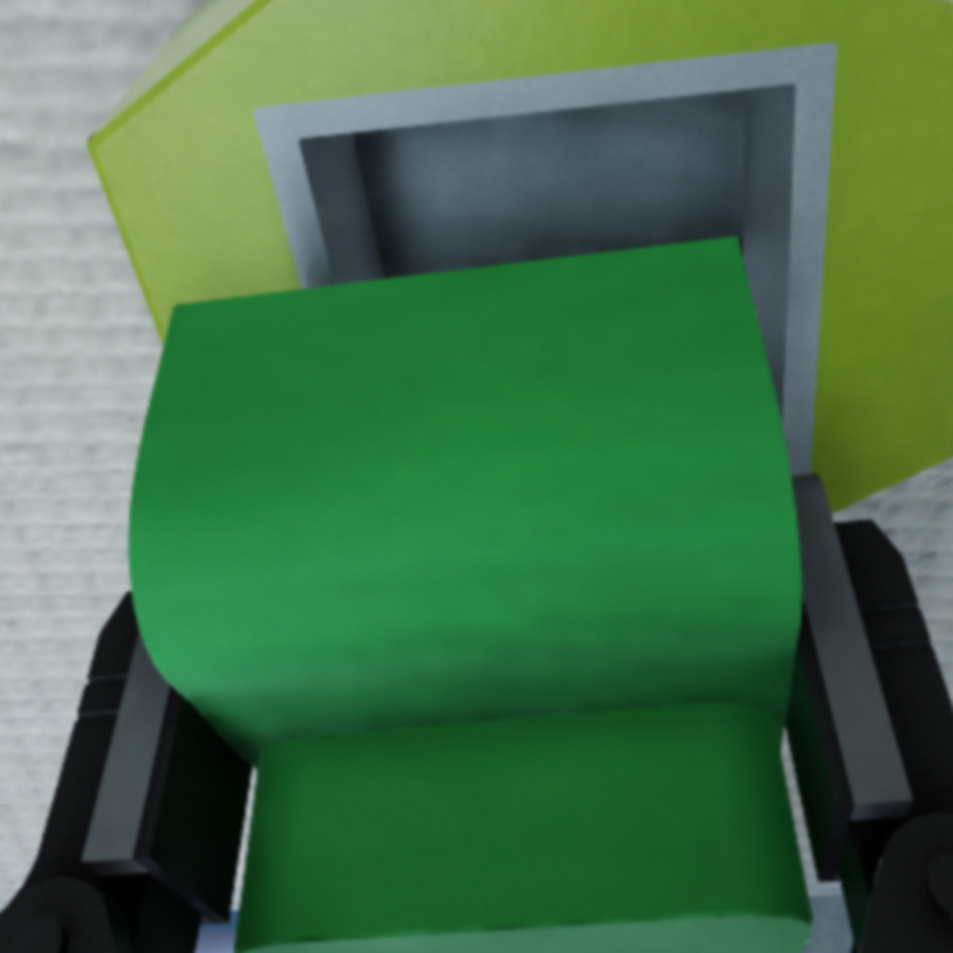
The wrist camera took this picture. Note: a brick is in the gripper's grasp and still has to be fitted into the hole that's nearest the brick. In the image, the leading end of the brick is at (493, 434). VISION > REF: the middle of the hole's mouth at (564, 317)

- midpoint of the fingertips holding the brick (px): (497, 553)
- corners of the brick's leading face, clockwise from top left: (172, 304), (738, 235), (730, 529), (328, 568)
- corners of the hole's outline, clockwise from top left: (297, 138), (796, 82), (781, 462), (388, 497)
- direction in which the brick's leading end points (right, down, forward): [-0.03, -0.76, 0.65]
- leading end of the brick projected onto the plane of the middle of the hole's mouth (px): (495, 336)
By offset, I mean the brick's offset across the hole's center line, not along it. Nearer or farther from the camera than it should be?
farther
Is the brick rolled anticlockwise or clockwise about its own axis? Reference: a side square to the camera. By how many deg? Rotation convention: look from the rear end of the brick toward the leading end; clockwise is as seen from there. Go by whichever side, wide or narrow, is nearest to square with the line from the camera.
8° anticlockwise
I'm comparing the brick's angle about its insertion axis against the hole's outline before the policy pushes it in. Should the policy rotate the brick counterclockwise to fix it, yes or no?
No.
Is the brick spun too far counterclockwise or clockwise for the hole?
Counterclockwise
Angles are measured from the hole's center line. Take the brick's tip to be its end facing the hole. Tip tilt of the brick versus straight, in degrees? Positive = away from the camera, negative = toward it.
-15°
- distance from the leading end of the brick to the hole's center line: 10.8 mm
